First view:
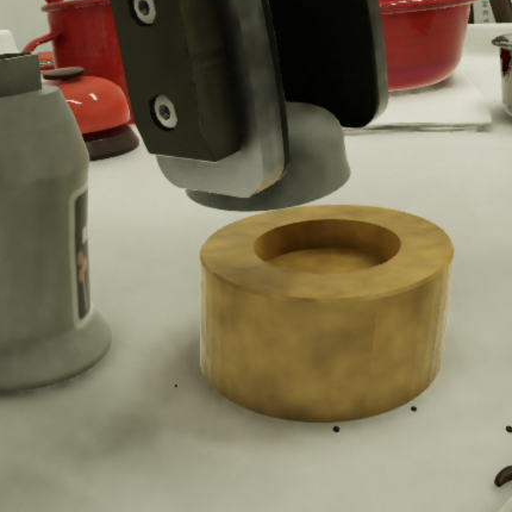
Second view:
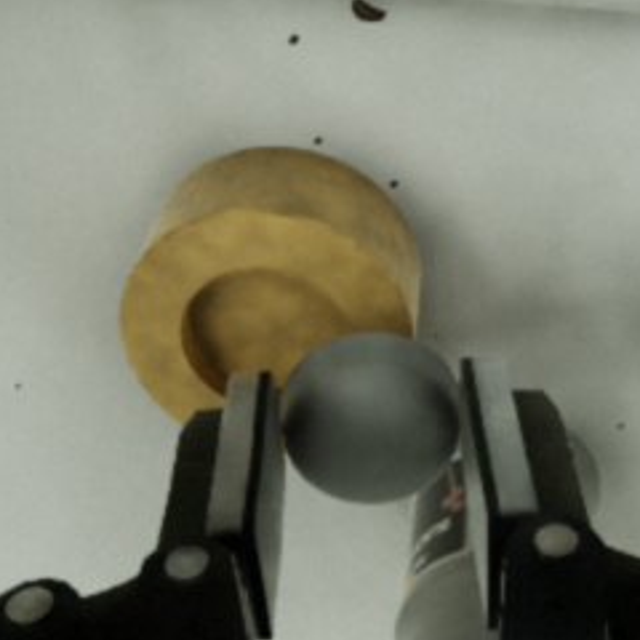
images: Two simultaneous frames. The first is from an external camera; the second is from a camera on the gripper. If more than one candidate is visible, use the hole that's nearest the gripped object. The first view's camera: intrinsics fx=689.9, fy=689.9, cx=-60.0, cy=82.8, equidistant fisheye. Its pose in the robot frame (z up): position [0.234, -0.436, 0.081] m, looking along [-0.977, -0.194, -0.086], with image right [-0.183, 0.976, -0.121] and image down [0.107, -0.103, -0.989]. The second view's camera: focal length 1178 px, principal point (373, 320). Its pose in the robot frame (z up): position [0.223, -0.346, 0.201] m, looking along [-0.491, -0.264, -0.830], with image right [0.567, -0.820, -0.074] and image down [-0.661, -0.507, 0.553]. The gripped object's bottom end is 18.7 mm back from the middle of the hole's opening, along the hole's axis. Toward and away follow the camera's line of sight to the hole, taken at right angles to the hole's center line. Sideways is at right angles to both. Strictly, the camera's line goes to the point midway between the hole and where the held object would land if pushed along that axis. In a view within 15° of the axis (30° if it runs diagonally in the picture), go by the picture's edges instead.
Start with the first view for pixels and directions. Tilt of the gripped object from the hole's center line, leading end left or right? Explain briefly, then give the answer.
Leading end at (267, 177)
10 mm back along its center line: (262, 122)
If it were straight, that would be at (265, 120)
The difference has a component of 3.0 px left
At about 5.68 px/mm, that's 3.0 / 5.68 = 0.5 mm
Its back end leans asin(0.5 / 10) = 3° that way, so its leading end points right
=> right

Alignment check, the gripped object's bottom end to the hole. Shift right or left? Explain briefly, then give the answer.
Leading end at (267, 177), hole at (327, 243)
Gap along the axis ≈ 18.7 mm
Pushed straight in, it lands at (268, 277)
Its miss has a component of 58.2 px left
Scale that way ≈ 5.06 px/mm
Offset = 58.2 / 5.06 = 11.5 mm
=> right

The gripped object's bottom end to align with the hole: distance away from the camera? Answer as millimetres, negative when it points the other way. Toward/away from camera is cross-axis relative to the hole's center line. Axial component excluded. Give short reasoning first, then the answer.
The first view: leading end at (267, 177), hole at (327, 243)
The second view: leading end at (370, 407), hole at (265, 342)
Let g be the gap along the axis, d the offset away from the first view's camera, and s the offset to the right in the first view
s ≈ -11.5 mm
In the first view it looks 11.5 mm out along the axis: 0.94 g + 0.35 d + 0.01 s = 11.5
In the second view it looks 19.3 mm across the axis (right is positive): -0.62 d - 0.79 s = 19.3
Solving: g = 18.5 mm, d = -16.5 mm
=> 16.5

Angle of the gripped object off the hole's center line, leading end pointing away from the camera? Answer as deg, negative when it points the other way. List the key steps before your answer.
Leading end at (267, 177)
10 mm back along its center line: (262, 122)
If it were straight, that would be at (265, 120)
The difference has a component of 1.0 px toward the camera
At about 1.12 px/mm, that's 1.0 / 1.12 = 0.9 mm
Its back end leans asin(0.9 / 10) = 5° that way, so its leading end points away from the camera
=> 5
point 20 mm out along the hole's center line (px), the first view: (327, 146)
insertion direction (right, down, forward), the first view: [0.12, 0.99, 0.09]
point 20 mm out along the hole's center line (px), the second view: (247, 411)
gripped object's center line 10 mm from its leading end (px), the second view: (372, 446)
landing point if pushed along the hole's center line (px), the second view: (378, 342)
